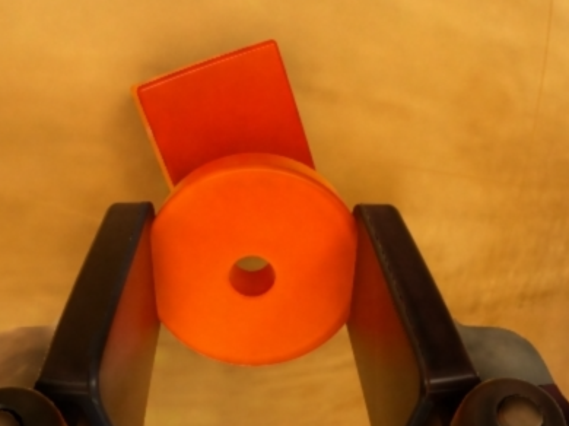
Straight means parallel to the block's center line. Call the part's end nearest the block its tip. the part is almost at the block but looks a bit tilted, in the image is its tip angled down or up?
its tip is angled up.
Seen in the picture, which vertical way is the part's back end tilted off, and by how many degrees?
Down, 2°
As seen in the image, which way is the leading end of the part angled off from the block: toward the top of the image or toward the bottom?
top
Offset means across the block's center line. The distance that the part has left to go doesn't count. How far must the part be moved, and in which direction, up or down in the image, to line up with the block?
18.7 mm up
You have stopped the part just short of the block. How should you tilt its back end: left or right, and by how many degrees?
Right, 17°
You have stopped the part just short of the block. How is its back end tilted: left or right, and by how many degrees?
Left, 17°
